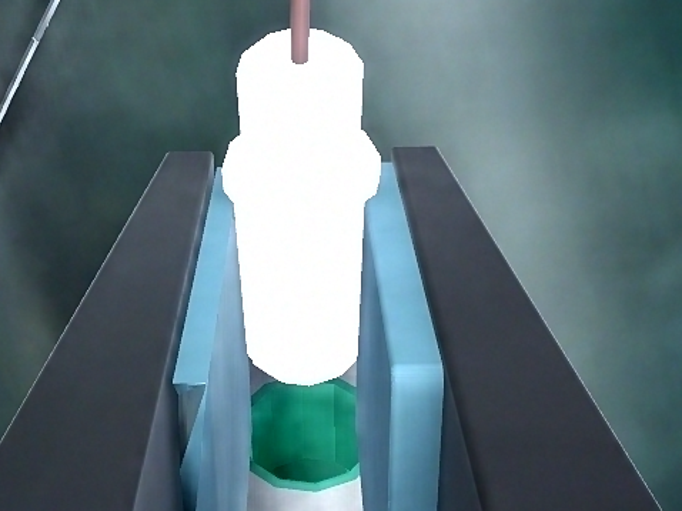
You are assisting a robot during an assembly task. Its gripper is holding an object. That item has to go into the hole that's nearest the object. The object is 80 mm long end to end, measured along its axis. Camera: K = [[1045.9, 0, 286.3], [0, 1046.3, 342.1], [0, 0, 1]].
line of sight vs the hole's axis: 40.1°
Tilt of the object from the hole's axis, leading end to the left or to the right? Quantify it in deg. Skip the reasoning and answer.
left, 0.6°
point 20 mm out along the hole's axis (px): (302, 287)
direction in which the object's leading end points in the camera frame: [0.03, 0.63, 0.78]
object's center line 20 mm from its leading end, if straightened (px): (299, 191)
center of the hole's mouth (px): (308, 429)
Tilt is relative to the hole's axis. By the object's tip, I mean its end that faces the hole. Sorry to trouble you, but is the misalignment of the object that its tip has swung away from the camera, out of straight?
Yes
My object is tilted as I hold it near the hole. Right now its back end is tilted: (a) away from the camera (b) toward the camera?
b
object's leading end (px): (305, 351)
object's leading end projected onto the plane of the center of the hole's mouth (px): (307, 404)
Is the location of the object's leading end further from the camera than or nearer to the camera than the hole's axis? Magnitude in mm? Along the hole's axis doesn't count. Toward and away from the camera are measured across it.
further, 4 mm
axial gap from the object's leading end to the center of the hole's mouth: 8 mm
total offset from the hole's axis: 4 mm
